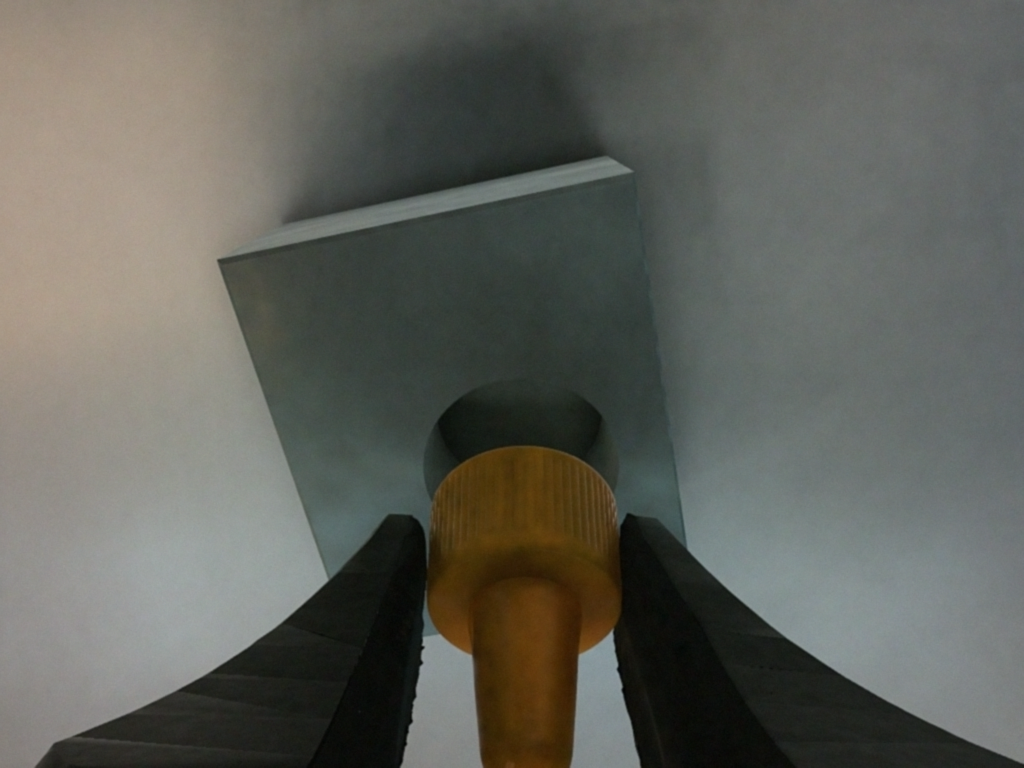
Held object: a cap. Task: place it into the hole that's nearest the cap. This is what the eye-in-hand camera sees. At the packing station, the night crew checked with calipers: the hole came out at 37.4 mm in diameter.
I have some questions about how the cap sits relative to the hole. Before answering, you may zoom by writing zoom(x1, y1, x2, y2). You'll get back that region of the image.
zoom(240, 238, 770, 768)
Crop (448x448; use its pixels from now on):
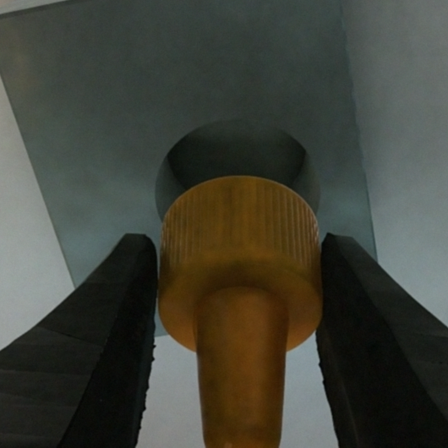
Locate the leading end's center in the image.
(239, 233)
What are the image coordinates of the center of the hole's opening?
(237, 195)
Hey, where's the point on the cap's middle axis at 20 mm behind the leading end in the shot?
(240, 316)
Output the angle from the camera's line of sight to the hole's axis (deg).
28
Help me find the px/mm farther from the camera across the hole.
3.9
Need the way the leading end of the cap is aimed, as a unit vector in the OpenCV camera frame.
[0.00, -0.59, 0.81]
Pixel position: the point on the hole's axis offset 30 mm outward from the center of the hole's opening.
(239, 272)
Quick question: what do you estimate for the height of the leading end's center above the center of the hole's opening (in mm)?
16.2
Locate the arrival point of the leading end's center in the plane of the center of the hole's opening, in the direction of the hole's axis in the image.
(238, 195)
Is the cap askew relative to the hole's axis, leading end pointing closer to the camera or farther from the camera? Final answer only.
closer
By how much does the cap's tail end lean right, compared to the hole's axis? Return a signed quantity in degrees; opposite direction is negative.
-1
